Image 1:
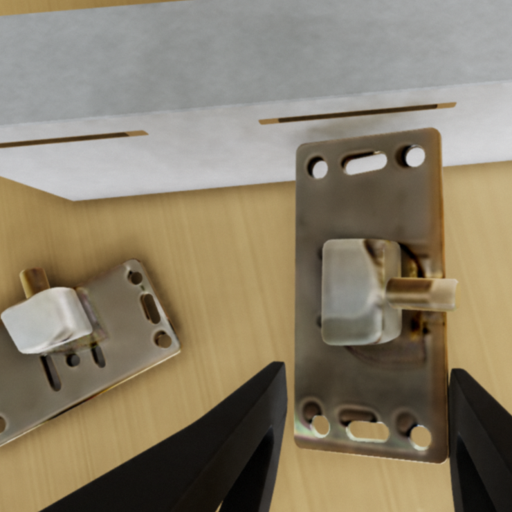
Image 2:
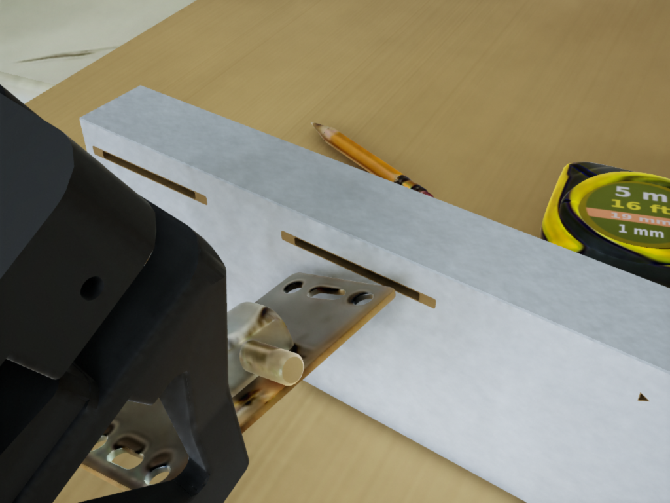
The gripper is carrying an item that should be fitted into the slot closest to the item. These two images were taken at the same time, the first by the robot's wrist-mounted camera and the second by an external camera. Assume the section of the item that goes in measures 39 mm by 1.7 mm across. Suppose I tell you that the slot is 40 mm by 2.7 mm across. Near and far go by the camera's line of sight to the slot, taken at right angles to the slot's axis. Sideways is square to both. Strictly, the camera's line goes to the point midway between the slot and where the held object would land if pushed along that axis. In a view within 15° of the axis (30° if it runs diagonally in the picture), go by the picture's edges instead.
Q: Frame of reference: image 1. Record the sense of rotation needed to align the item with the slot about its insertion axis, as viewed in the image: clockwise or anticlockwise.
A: clockwise
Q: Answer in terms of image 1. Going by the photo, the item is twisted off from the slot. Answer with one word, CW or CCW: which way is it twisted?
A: CCW
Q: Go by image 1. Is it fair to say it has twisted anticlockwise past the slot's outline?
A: Yes
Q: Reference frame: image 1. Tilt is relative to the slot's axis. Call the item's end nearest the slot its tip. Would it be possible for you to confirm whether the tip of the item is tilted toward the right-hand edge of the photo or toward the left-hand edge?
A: It is tilted toward the right-hand edge.
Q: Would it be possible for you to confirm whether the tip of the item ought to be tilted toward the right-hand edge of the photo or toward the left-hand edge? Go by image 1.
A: It ought to be tilted toward the left-hand edge.
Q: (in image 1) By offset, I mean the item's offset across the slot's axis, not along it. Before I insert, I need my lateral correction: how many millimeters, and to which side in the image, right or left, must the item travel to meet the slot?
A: 0.8 mm, left
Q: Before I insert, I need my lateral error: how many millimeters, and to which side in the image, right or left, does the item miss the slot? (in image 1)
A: 0.8 mm, right
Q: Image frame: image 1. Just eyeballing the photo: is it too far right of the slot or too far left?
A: It's too far right.
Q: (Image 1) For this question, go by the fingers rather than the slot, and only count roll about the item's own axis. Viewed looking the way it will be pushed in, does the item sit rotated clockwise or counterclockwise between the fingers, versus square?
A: counterclockwise
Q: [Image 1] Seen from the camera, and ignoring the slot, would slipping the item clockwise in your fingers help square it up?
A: Yes
